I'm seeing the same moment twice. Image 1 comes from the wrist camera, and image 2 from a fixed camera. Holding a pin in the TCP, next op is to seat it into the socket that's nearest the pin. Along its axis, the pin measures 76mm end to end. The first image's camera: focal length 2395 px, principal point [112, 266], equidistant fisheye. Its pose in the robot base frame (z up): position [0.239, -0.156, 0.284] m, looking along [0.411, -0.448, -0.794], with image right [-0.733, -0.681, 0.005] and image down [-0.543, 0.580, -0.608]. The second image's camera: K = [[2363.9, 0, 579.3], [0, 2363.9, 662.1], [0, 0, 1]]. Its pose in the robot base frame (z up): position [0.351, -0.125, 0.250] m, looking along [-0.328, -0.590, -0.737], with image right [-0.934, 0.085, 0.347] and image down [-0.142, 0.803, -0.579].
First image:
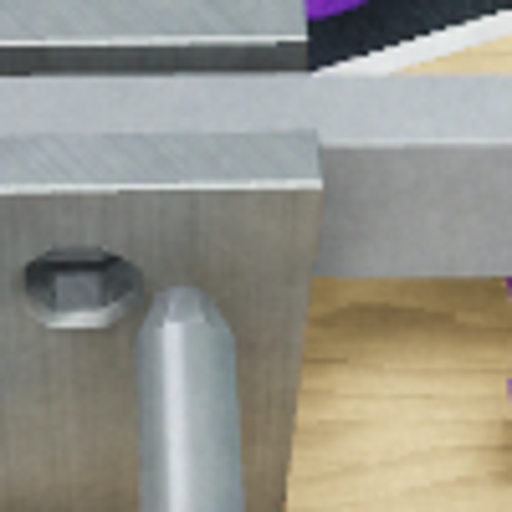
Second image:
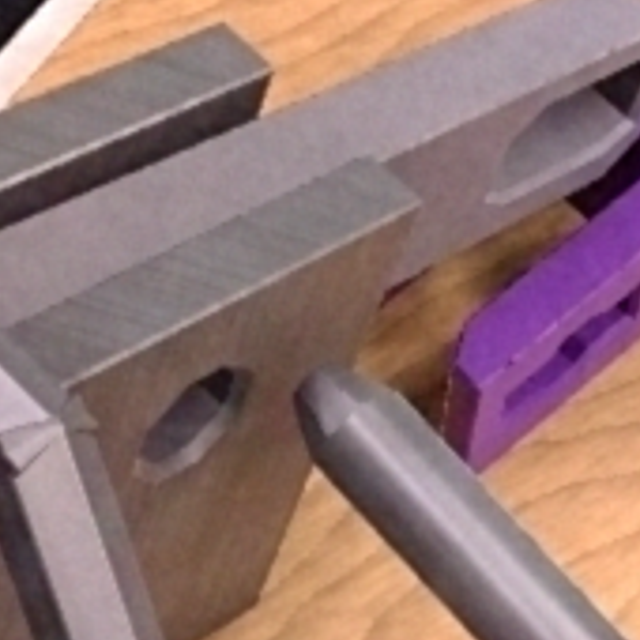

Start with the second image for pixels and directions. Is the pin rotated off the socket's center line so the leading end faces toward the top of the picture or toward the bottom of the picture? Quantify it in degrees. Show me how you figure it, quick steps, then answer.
Leading end at [311, 380]
20 mm back along its center line: [491, 574]
If it were straight, that would be at [499, 559]
The difference has a component of 16.3 px toward the bottom of the picture
At about 13.61 px/mm, that's 16.3 / 13.61 = 1.2 mm
Its back end leans asin(1.2 / 20) = 3° that way, so its leading end points toward the top of the picture
So: up, 3 degrees

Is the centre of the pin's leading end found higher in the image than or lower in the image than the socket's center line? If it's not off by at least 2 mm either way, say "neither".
higher

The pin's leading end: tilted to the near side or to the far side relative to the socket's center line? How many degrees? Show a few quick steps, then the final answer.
Leading end at [311, 380]
20 mm back along its center line: [491, 574]
If it were straight, that would be at [499, 559]
The difference has a component of 5.2 px to the far side
At about 3.32 px/mm, that's 5.2 / 3.32 = 1.6 mm
Its back end leans asin(1.6 / 20) = 5° that way, so its leading end points to the near side
So: near side, 5 degrees

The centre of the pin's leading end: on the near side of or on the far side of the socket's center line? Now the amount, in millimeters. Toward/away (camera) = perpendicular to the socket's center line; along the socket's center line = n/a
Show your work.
The second image: leading end at [311, 380], socket at [194, 421]
The first image: leading end at [181, 295], socket at [78, 287]
Let g be the gap along the axis, d the offset away from the second image's camera, and s the offset downward in the second image
s ≈ -8.3 mm
In the second image it looks 4.0 mm out along the axis: 0.93 g + 0.37 d + 0.01 s = 4.0
In the first image it looks 8.6 mm across the axis (right is positive): 0.64 d - 0.77 s = 8.6
Solving: g = 3.0 mm, d = 3.5 mm
So: far side, 3.5 mm
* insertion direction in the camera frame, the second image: [-0.71, -0.68, 0.19]
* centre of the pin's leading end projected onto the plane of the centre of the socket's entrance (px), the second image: [284, 353]
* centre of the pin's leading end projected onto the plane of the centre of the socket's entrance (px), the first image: [180, 266]

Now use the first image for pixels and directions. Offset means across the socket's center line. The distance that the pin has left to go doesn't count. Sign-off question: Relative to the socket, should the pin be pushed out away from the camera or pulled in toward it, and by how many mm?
Out away from the camera, 2.4 mm

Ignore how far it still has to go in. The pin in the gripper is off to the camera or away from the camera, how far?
To the camera, 2.4 mm.
